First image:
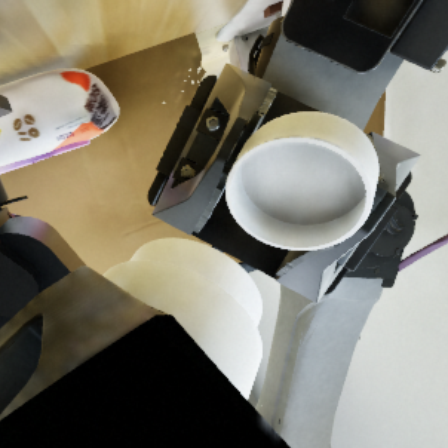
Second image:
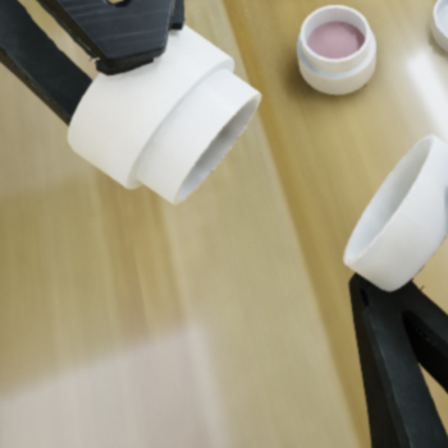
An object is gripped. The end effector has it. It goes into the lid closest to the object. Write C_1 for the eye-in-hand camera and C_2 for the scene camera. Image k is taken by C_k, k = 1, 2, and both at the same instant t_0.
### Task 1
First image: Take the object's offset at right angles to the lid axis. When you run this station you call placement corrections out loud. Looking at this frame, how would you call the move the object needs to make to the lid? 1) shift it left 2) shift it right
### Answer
2
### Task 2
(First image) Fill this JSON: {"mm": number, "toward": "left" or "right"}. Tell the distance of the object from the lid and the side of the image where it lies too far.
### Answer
{"mm": 12, "toward": "left"}
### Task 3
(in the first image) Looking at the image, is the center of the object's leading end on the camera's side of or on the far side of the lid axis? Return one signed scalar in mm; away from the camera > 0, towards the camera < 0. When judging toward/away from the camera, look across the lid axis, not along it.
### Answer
+1
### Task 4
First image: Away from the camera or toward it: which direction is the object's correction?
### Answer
Toward the camera.
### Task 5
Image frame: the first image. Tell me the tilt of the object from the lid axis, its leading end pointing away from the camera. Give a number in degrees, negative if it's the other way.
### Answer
+5
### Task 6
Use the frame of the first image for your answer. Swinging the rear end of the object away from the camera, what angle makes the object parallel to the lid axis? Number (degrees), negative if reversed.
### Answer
+5
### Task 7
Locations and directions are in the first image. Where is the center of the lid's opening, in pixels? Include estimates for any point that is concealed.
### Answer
[292, 201]
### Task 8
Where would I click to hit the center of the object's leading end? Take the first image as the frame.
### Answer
[191, 293]
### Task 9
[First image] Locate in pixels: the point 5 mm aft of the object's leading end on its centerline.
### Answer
[182, 311]
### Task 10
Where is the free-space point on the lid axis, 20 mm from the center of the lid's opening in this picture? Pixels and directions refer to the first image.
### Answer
[270, 258]
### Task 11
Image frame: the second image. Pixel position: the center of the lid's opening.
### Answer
[388, 196]
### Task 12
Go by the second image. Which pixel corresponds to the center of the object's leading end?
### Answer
[219, 148]
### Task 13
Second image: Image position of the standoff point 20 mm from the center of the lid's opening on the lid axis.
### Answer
[312, 144]
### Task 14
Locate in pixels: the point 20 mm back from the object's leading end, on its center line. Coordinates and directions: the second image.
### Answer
[141, 93]
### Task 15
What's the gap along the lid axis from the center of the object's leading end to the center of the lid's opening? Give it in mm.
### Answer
35 mm
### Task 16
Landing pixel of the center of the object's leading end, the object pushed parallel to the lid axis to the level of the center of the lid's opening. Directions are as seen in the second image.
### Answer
[355, 241]
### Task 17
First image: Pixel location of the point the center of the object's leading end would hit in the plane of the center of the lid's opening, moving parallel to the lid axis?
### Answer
[243, 189]
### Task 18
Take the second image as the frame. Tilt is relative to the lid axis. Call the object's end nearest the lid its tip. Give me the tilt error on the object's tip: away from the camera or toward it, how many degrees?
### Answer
Toward the camera, 5°
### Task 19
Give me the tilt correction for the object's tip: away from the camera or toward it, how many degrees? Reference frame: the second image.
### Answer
Away from the camera, 5°
